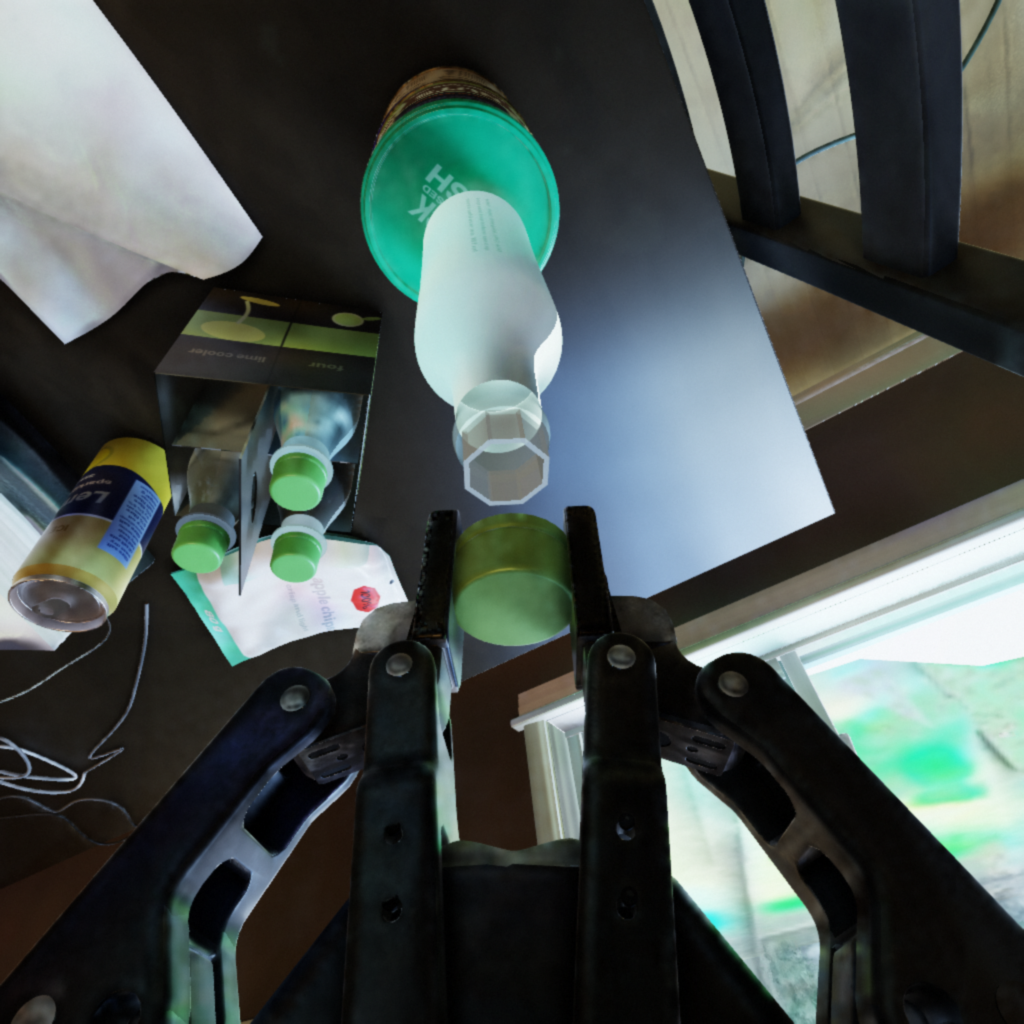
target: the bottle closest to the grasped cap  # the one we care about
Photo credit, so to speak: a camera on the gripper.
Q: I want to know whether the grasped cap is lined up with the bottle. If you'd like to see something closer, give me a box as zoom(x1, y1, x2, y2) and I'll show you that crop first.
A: zoom(380, 370, 630, 620)
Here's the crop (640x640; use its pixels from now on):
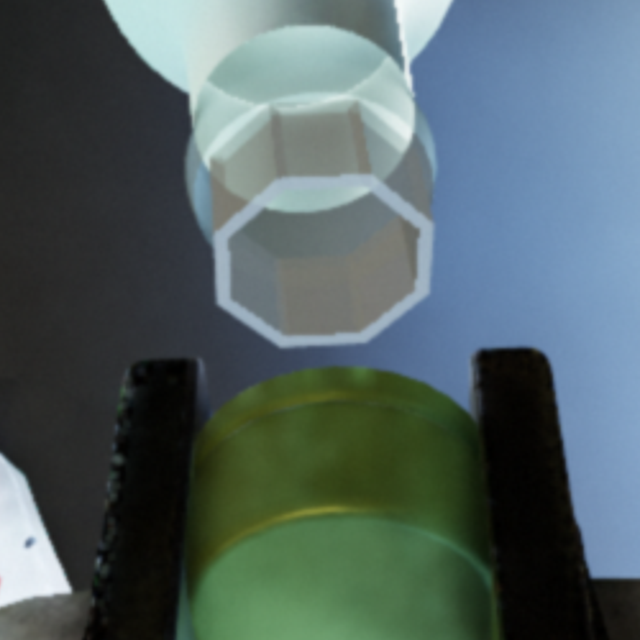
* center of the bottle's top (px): (323, 265)
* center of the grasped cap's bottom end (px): (340, 475)
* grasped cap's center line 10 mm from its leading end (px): (341, 561)
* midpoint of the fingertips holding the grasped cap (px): (344, 420)
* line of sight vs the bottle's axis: 39 deg
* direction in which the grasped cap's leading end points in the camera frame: [-0.01, -0.68, 0.73]
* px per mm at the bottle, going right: 10.4
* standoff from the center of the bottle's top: 19.3 mm
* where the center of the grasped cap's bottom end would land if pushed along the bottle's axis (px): (322, 334)
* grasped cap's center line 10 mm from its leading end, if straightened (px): (351, 561)
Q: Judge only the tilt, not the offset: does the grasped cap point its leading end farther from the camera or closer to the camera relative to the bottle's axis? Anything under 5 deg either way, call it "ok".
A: ok
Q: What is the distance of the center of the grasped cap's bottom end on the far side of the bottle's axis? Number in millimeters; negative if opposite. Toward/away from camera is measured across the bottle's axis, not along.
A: 8.8
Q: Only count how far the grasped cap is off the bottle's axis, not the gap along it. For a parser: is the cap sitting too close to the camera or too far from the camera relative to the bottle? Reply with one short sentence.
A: It is too far from the camera.
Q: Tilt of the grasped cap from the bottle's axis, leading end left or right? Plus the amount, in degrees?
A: 5 deg right
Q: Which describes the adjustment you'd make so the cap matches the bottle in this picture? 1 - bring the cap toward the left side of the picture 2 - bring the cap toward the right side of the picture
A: 2
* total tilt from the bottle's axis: 5 deg
